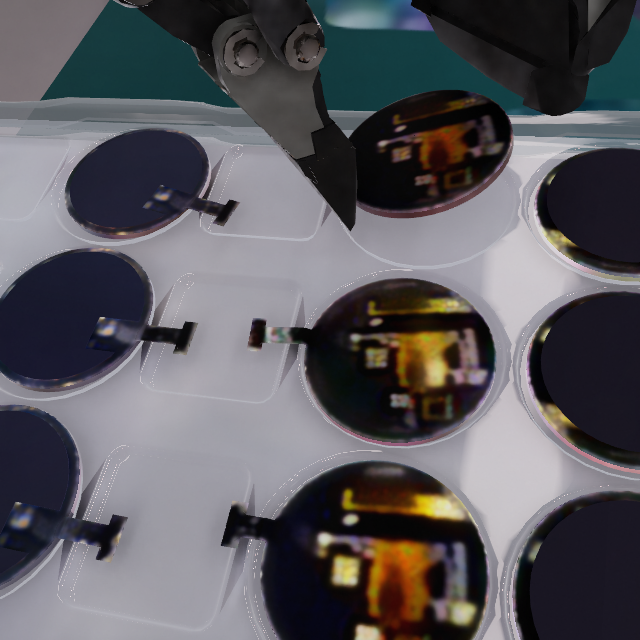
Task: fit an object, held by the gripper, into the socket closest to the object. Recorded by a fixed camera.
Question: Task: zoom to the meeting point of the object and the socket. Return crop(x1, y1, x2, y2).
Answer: crop(240, 0, 590, 350)
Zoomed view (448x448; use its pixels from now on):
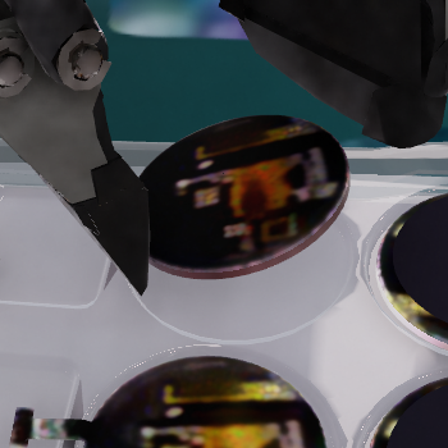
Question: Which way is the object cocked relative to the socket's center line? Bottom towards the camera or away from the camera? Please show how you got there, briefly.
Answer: Bottom at (235, 199)
10 mm back along its center line: (224, 160)
If it were straight, that would be at (235, 160)
The difference has a component of 1.3 px away from the camera
At about 3.42 px/mm, that's 1.3 / 3.42 = 0.4 mm
Its upper end leans asin(0.4 / 10) = 2° that way, so its bottom points towards the camera
=> towards
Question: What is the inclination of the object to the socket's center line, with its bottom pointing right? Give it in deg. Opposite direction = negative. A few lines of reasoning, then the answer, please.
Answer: Bottom at (235, 199)
10 mm back along its center line: (224, 160)
If it were straight, that would be at (235, 160)
The difference has a component of 10.4 px left
At about 5.17 px/mm, that's 10.4 / 5.17 = 2.0 mm
Its upper end leans asin(2.0 / 10) = 12° that way, so its bottom points right
=> 12
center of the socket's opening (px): (237, 251)
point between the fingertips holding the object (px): (234, 199)
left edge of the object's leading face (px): (128, 220)
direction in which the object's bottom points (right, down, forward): [0.32, 0.58, 0.75]
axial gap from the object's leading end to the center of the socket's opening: 14.9 mm
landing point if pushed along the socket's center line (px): (235, 250)
